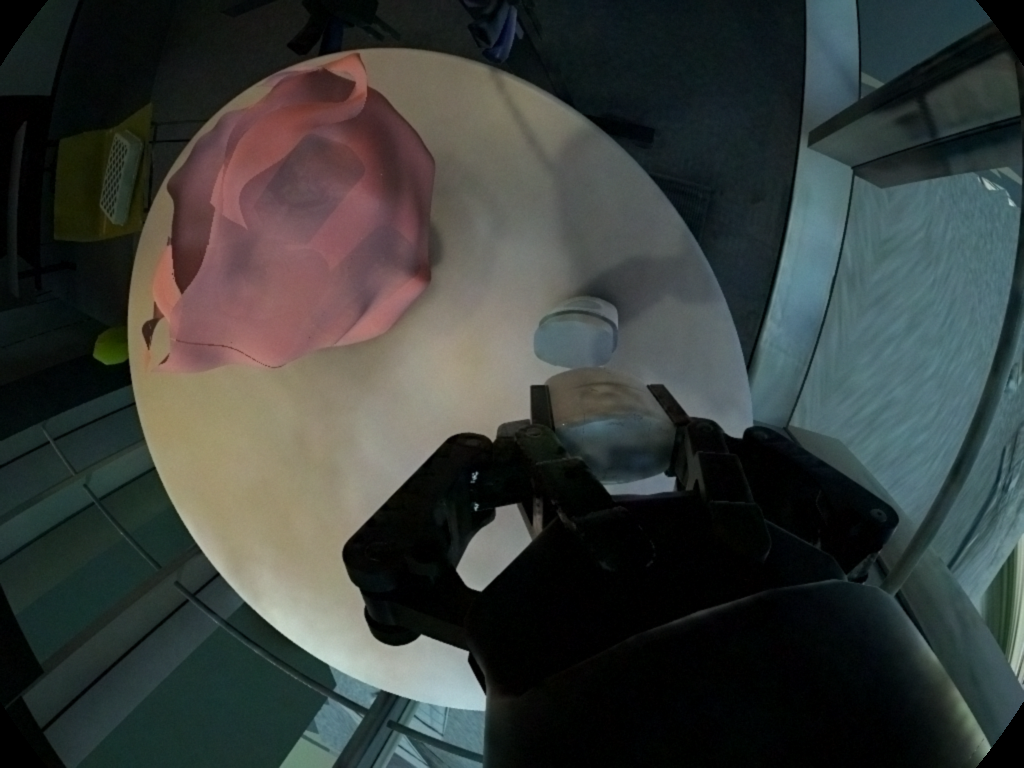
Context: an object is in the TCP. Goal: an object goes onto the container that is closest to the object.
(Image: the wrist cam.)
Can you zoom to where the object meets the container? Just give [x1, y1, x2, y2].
[450, 280, 680, 510]
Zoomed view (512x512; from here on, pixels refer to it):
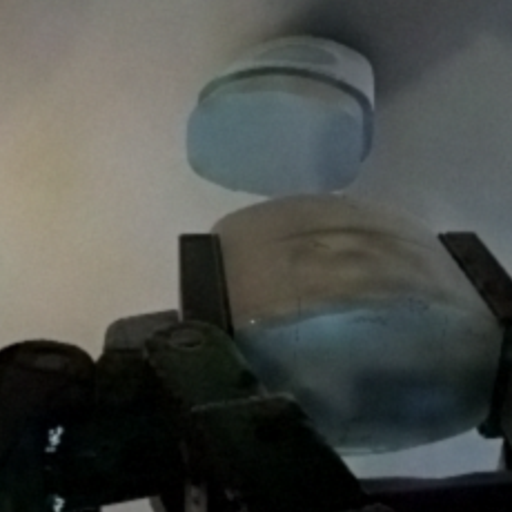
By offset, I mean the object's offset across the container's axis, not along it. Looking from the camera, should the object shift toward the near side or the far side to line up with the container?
Near side
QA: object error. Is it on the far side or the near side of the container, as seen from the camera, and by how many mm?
Far side, 10.6 mm
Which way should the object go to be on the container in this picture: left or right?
left
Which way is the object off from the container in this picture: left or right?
right
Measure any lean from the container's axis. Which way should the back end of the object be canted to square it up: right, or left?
It should be canted left.
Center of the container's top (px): (273, 145)
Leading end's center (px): (321, 264)
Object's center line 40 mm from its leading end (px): (359, 366)
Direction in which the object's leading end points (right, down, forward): [0.03, -0.36, 0.93]
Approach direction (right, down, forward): [0.25, -0.30, 0.92]
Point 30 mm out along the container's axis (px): (256, 178)
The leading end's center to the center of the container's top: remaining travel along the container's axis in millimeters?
Can't tell exactly when looking along the axis: roughly 20 to 42 mm. A side view would settle it.
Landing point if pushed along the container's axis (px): (331, 212)
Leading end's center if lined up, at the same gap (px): (252, 185)
